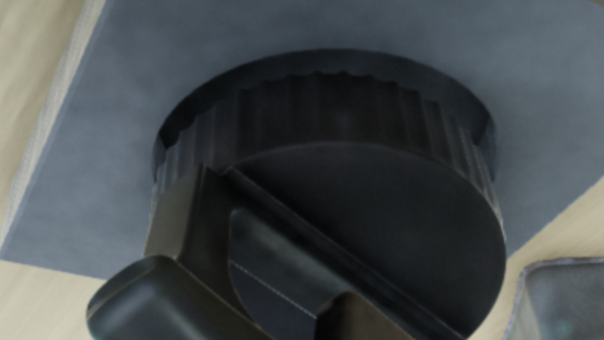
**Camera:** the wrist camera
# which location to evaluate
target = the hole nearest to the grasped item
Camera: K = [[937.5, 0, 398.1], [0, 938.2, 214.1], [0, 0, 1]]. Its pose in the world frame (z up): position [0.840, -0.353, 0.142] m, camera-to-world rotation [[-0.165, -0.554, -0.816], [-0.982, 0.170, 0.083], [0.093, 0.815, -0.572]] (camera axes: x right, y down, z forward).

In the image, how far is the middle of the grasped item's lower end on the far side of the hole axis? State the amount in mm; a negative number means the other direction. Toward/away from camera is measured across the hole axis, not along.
0.9
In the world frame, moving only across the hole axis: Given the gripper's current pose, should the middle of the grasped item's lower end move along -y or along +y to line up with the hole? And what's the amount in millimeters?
-y, 1.6 mm
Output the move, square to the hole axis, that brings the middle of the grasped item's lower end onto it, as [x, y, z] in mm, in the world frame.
[0.6, -1.6, 0.0]
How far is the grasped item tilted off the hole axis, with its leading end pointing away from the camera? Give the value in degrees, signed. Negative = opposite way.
13.0
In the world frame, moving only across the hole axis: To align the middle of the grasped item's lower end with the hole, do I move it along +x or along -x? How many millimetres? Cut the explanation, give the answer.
+x, 0.6 mm
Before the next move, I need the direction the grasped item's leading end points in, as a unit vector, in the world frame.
[-0.22, 0.05, -0.97]
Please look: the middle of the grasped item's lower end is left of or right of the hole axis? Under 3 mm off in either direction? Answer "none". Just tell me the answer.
none
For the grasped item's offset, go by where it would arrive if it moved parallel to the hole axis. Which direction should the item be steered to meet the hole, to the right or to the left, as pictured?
It should be steered to the right.
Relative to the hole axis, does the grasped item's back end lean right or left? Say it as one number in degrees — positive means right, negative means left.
0.5
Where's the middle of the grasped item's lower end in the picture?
[324, 210]
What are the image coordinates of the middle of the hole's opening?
[329, 172]
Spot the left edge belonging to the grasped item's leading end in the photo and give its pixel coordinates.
[154, 221]
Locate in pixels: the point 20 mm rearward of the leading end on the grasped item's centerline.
[329, 280]
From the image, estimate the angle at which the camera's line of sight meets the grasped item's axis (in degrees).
41.5°
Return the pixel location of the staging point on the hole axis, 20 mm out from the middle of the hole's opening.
[334, 252]
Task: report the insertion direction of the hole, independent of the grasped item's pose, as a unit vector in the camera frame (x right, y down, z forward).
[-0.09, -0.82, 0.57]
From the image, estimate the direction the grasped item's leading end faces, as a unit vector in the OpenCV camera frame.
[-0.10, -0.66, 0.74]
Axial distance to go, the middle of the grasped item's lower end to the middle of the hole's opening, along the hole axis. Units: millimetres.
9.1 mm
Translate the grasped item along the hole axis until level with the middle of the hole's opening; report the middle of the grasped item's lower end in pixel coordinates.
[322, 175]
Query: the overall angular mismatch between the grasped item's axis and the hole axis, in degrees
13.0°
